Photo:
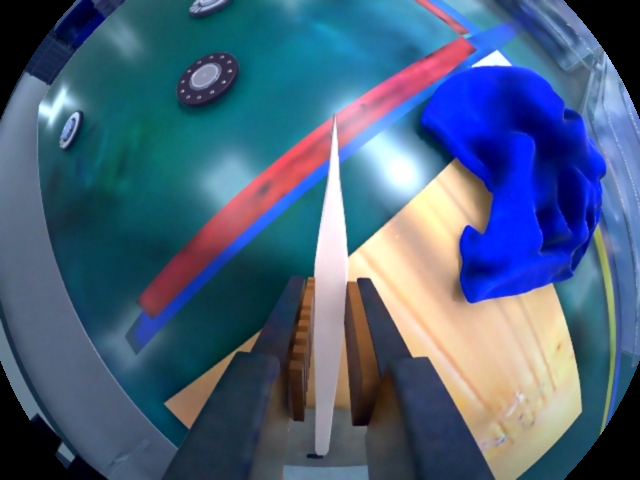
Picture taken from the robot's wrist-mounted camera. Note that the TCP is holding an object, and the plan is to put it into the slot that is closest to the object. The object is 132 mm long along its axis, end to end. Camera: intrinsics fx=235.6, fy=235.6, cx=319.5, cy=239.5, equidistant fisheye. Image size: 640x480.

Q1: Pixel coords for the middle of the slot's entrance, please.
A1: [314, 456]
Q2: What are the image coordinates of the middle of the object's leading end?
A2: [321, 453]
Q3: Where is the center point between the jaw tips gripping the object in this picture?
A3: [330, 300]
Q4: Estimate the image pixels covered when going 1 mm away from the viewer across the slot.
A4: 1.6
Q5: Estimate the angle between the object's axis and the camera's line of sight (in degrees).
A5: 39 degrees
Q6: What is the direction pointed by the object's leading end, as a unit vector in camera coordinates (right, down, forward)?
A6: [-0.04, 1.00, -0.02]
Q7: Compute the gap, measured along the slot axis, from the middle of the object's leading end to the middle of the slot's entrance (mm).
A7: 1.8 mm
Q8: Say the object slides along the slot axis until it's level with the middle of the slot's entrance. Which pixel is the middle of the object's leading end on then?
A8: [321, 456]
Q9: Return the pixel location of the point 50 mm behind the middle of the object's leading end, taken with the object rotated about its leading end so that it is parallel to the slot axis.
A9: [327, 359]
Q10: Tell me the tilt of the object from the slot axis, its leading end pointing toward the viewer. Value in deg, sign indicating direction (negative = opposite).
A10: 1
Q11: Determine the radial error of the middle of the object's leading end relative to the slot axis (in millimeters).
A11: 2.8 mm
